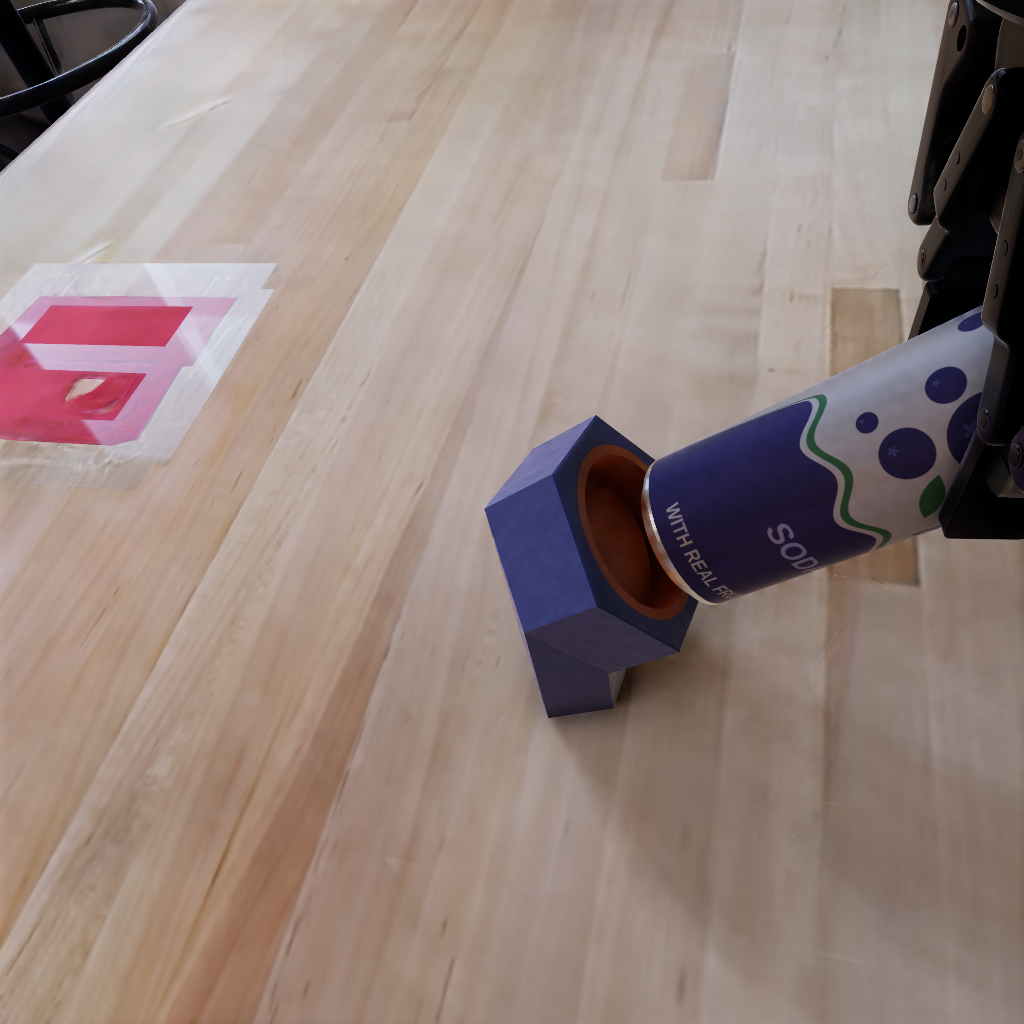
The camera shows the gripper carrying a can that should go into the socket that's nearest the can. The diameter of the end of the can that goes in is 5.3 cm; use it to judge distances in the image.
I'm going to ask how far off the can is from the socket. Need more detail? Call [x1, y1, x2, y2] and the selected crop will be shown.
[370, 140, 990, 760]
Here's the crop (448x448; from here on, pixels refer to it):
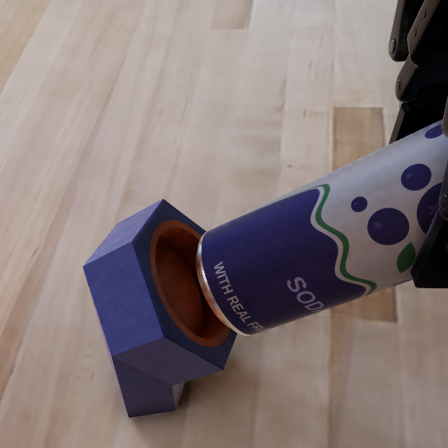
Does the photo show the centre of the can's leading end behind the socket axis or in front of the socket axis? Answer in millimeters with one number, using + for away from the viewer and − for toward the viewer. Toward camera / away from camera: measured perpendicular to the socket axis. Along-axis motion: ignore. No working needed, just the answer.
12.3
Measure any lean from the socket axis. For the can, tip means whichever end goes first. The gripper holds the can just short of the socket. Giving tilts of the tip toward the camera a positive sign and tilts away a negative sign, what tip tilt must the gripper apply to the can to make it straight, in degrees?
-3°
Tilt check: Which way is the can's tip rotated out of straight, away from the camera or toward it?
The tip is rotated 3° toward the camera.
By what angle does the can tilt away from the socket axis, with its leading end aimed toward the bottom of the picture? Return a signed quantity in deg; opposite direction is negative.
0
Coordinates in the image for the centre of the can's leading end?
[222, 285]
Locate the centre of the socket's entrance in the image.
[193, 281]
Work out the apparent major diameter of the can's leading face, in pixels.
96
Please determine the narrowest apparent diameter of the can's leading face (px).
41
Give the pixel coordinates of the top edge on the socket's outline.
[170, 227]
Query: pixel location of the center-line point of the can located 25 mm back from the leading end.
[269, 266]
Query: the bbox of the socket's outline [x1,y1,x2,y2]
[155, 227, 227, 338]
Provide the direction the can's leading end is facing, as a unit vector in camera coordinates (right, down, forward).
[-0.74, 0.36, 0.57]
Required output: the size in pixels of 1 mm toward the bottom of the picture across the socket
2.1
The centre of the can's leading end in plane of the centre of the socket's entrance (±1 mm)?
no
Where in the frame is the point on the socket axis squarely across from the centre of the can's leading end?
[204, 277]
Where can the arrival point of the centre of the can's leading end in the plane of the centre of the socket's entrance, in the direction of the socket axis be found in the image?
[211, 290]
